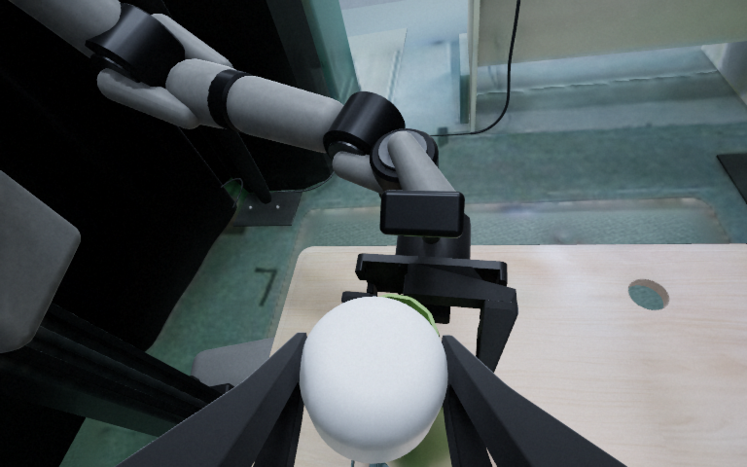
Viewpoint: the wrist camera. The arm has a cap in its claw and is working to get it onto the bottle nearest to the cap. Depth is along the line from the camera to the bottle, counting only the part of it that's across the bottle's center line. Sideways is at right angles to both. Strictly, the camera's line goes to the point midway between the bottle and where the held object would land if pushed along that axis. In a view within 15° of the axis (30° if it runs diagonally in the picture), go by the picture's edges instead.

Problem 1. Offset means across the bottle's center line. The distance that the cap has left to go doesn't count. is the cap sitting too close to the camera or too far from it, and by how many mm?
too close to the camera, 17 mm
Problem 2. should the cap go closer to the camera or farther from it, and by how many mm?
farther from the camera, 17 mm
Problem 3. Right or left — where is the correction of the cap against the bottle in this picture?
Right
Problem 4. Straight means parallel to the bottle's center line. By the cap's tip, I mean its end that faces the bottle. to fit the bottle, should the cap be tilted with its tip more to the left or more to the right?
right
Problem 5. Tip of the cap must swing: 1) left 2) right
2
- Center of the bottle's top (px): (389, 337)
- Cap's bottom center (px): (372, 387)
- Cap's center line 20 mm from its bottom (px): (374, 365)
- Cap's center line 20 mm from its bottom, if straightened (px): (360, 368)
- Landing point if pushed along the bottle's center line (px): (377, 394)
